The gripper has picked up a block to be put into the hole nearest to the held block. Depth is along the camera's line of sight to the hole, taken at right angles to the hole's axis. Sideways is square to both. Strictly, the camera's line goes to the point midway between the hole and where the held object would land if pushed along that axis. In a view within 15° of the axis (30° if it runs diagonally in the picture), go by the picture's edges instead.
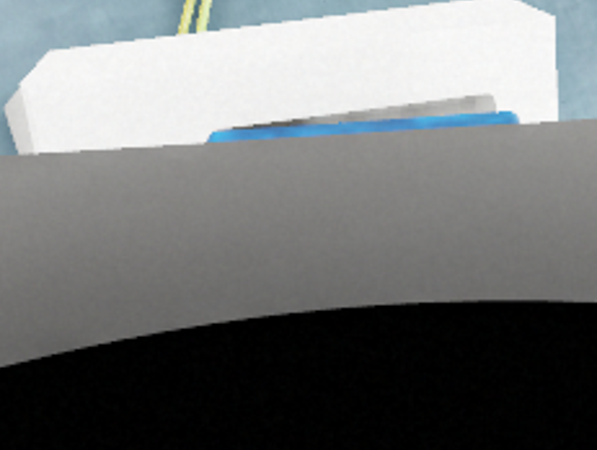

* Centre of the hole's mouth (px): (367, 245)
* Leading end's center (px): (372, 252)
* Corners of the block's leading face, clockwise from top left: (205, 132), (519, 110), (519, 357), (247, 374)
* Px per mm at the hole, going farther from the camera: 4.0
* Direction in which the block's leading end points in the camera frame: [0.00, -0.49, 0.87]
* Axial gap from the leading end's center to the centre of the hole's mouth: 12.4 mm
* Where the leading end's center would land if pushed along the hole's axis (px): (364, 232)
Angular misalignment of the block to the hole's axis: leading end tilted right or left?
Right
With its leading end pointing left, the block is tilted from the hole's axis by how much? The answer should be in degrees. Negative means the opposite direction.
-12
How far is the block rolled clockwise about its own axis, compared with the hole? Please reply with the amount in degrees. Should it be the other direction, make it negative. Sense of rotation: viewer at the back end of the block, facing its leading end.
0
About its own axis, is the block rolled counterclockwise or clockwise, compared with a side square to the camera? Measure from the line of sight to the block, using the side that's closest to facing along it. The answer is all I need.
Counterclockwise
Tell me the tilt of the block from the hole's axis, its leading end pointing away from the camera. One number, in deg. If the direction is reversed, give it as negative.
-8
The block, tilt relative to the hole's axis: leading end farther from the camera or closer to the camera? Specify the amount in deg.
8° closer
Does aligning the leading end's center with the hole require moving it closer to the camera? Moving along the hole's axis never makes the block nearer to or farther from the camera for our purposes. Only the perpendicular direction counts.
No
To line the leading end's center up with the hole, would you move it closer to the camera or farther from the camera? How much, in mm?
3.3 mm farther
